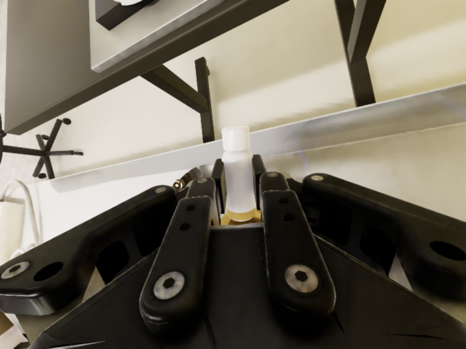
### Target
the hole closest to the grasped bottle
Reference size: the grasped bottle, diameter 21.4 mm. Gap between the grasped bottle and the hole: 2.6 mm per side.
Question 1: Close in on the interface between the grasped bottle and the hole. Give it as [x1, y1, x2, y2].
[160, 90, 310, 240]
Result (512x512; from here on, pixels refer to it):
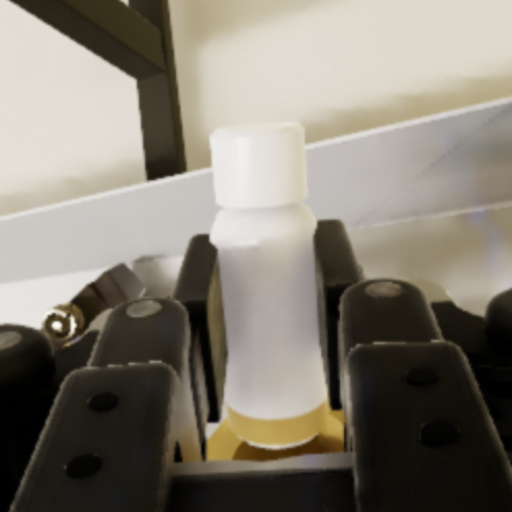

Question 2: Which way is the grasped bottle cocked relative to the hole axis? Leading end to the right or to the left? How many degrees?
16 degrees left

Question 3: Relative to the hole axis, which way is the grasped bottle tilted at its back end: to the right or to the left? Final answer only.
Right

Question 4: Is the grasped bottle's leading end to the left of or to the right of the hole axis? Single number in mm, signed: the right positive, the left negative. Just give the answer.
0

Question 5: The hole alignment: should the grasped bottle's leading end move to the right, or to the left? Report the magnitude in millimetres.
0 mm

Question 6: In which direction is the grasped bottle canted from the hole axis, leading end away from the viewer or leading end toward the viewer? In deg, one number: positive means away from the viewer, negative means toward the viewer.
-4

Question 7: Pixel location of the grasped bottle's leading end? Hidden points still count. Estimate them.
(278, 425)

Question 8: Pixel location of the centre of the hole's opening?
(288, 450)

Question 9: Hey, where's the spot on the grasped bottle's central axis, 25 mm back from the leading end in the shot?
(270, 317)

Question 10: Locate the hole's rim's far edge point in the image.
(274, 418)

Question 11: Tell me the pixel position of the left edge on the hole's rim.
(231, 475)

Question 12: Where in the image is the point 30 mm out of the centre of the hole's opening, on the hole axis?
(241, 338)

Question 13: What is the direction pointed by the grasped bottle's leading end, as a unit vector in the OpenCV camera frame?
[0.08, 0.95, 0.31]

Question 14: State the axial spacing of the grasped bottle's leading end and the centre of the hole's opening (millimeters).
7

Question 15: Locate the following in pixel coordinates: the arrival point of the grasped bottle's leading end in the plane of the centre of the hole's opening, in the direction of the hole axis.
(289, 450)

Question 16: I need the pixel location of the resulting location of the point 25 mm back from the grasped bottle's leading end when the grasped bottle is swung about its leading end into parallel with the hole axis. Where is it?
(239, 329)
